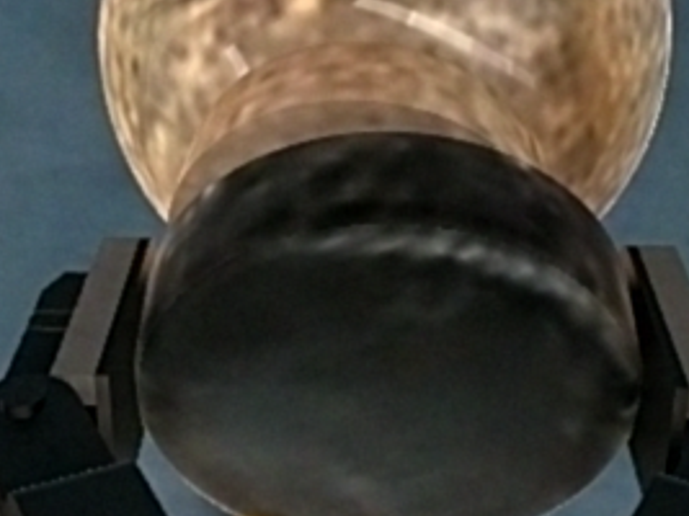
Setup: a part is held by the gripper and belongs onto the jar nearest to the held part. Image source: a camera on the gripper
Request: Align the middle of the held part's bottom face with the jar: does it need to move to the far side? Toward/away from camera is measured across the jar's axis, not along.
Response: No
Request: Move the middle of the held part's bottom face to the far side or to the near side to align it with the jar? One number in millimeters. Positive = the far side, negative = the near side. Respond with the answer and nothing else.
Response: -4
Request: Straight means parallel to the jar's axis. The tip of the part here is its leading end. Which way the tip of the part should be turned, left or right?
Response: It should be turned to the right.
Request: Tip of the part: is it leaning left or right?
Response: Left.
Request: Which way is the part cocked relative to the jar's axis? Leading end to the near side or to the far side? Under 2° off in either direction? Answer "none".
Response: none
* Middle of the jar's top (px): (359, 257)
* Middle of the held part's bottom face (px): (384, 314)
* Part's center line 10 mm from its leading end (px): (384, 370)
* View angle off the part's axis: 46°
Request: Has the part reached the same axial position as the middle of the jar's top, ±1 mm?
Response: No
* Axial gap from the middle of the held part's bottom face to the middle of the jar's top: 7 mm
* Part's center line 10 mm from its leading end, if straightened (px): (380, 368)
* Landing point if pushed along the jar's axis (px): (387, 280)
